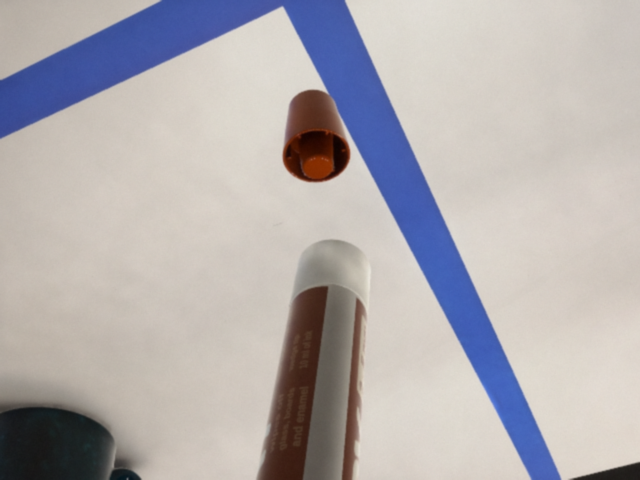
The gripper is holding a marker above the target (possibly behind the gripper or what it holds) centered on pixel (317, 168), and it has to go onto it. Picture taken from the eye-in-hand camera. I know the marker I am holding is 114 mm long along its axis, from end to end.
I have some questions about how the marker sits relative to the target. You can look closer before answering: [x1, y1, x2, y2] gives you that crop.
[170, 110, 470, 410]
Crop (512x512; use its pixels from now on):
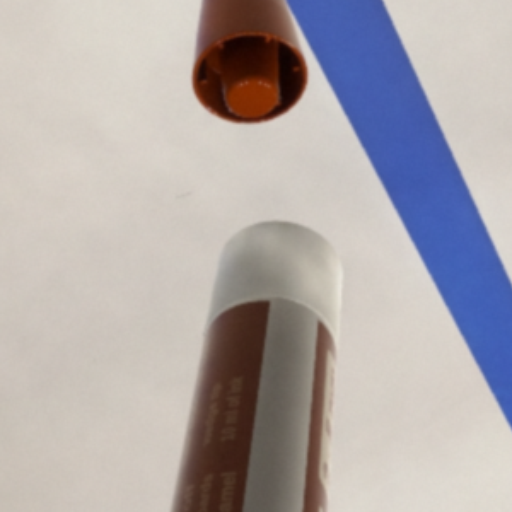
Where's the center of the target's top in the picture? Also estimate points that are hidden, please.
[251, 99]
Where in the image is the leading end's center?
[279, 270]
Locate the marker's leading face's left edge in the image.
[217, 270]
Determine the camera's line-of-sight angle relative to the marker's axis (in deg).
38°
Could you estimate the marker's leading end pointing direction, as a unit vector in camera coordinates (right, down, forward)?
[0.09, -0.58, 0.81]
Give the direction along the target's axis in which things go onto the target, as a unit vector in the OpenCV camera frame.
[-0.06, -0.70, 0.71]
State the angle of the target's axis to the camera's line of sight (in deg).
39°
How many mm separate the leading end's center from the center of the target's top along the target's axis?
35.6 mm
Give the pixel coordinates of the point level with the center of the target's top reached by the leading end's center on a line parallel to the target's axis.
[264, 110]
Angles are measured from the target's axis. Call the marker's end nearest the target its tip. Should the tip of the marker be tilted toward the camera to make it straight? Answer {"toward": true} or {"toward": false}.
{"toward": true}
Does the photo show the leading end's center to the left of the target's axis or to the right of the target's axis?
Right
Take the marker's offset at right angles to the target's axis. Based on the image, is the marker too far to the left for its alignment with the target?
No
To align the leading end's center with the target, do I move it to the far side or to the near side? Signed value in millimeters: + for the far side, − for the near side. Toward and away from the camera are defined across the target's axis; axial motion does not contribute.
-2.4
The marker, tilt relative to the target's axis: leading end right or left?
Right
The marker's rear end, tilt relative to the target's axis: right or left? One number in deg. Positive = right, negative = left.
-8
